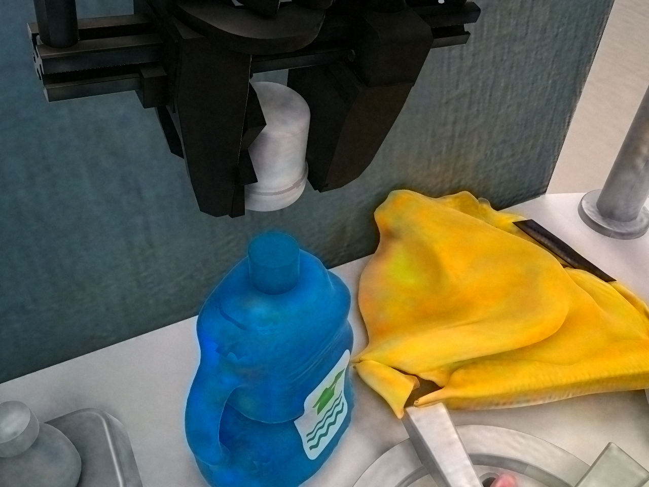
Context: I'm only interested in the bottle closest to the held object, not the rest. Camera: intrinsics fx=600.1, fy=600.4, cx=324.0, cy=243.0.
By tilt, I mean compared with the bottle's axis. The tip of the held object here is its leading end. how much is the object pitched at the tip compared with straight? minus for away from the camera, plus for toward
-10°
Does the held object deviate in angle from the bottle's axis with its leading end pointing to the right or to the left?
Left
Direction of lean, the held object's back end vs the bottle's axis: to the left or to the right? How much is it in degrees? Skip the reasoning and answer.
Right, 9 deg
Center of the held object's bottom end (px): [259, 175]
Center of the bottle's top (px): [273, 248]
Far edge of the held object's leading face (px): [259, 142]
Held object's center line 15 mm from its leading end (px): [266, 134]
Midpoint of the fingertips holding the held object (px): [258, 177]
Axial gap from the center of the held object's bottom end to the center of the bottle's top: 28.0 mm
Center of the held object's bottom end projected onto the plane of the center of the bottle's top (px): [262, 250]
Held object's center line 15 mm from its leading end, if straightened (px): [256, 127]
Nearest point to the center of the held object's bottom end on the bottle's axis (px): [271, 173]
